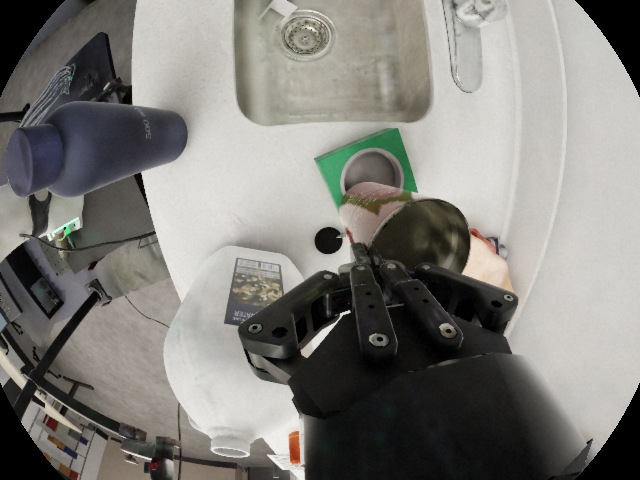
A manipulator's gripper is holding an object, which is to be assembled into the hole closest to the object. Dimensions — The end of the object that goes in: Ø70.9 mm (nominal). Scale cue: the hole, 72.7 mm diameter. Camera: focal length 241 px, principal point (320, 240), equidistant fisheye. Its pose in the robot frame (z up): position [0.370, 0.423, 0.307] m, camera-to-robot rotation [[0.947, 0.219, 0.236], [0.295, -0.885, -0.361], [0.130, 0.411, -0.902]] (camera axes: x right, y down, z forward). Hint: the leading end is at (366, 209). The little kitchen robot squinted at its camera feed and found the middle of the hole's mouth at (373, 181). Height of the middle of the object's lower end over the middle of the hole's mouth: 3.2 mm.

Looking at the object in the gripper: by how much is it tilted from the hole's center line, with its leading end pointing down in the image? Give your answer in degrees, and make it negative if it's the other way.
3
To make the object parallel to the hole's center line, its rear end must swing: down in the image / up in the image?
Down
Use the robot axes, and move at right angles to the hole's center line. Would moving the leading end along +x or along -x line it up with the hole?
-x
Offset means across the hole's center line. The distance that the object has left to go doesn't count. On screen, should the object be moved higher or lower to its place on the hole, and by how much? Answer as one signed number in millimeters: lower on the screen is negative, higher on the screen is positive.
+34.4 mm
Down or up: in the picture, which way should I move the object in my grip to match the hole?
up
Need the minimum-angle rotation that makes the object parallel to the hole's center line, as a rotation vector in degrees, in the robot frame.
[3, 2, 0]
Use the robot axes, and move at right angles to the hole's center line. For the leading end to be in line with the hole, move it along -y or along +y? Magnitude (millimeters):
+y, 35.2 mm
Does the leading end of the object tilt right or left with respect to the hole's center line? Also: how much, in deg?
Right, 1°
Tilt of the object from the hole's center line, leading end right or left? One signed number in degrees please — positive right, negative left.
1
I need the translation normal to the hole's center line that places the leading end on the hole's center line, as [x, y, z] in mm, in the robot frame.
[-2.9, 35.2, 0.0]
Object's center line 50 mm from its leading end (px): (380, 221)
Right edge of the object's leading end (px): (392, 209)
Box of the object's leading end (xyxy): [339, 181, 392, 236]
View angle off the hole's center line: 23°
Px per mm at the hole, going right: 0.8
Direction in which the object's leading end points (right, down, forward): [-0.11, -0.36, 0.93]
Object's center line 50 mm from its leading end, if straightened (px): (381, 224)
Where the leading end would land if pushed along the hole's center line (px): (365, 209)
